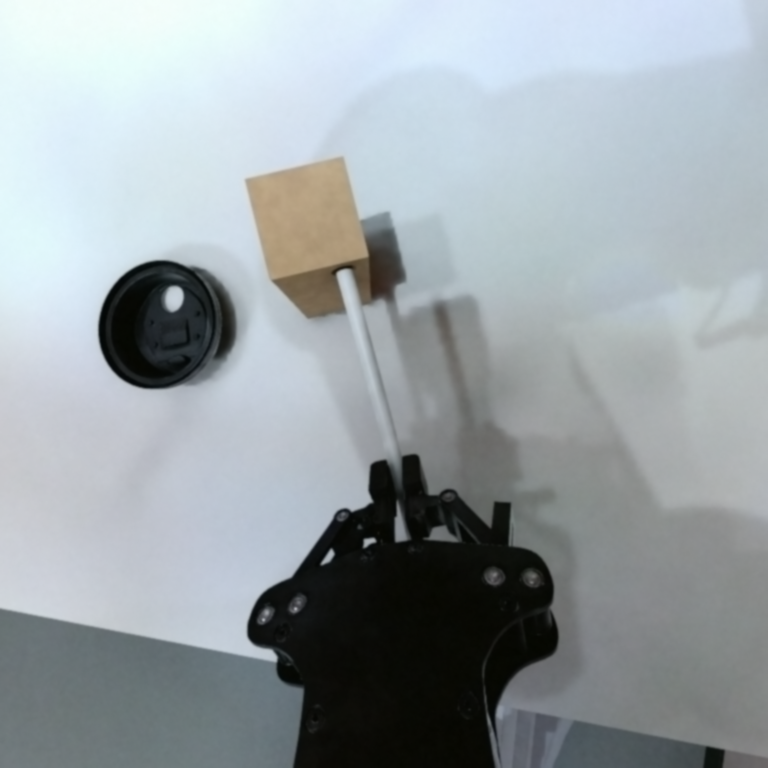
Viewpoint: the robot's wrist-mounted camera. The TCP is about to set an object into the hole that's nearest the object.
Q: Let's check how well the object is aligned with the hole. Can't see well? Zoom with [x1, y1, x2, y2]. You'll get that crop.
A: [290, 230, 390, 330]
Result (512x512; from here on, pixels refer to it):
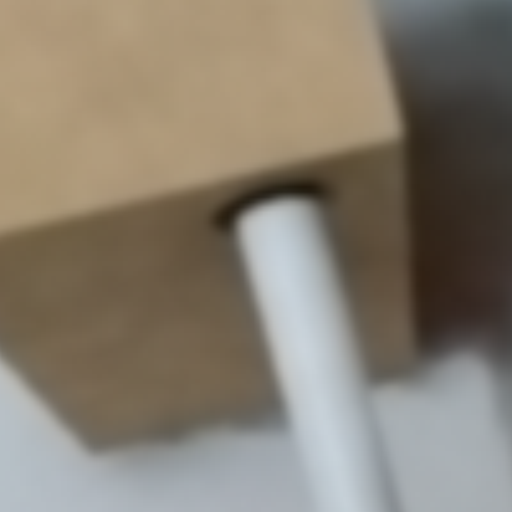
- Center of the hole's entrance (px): (275,208)
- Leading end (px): (278,215)
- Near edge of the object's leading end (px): (275,202)
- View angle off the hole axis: 71°
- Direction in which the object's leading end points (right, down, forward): [-0.25, -0.97, 0.00]
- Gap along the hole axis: 2 mm
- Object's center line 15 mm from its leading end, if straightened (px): (318,375)
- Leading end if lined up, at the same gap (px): (280,226)
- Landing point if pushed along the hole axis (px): (273,196)

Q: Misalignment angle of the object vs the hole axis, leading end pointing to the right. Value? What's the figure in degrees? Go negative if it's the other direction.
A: -1

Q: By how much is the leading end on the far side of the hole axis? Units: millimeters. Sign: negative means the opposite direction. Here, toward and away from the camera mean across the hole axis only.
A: -3

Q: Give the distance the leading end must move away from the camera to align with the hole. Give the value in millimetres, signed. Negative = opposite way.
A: 3
